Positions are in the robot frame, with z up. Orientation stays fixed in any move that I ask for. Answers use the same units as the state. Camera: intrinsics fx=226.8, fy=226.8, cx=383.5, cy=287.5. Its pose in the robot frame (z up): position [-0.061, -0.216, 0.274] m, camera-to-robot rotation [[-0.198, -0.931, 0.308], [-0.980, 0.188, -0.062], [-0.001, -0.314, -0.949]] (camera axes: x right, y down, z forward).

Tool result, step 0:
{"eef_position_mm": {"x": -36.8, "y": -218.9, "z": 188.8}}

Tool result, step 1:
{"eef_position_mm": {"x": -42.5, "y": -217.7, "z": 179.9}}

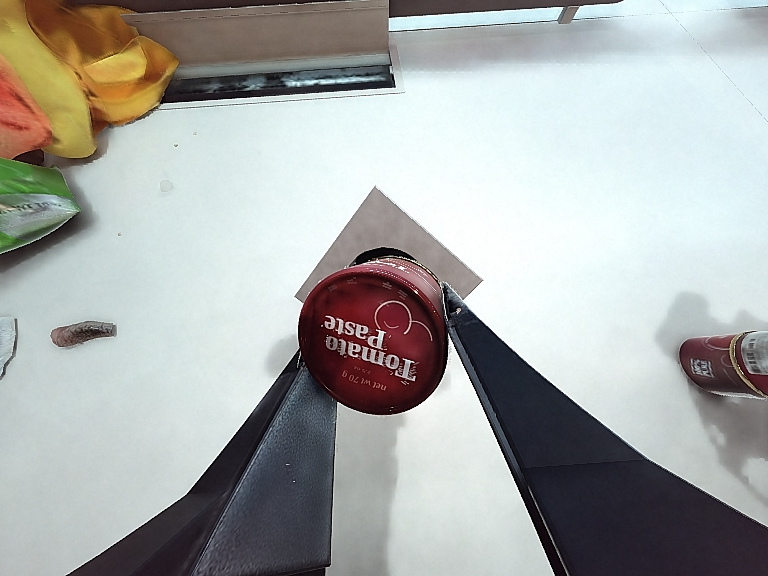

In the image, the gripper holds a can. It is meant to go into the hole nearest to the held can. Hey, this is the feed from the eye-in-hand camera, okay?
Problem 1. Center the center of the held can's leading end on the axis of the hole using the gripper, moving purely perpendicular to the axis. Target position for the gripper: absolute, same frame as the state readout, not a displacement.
{"x": -42.5, "y": -211.4, "z": 178.3}

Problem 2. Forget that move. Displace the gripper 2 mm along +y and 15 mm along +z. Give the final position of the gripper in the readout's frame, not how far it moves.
{"x": -42.5, "y": -215.7, "z": 194.9}

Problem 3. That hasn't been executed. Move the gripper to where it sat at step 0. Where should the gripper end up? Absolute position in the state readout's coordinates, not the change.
{"x": -36.8, "y": -218.9, "z": 188.8}
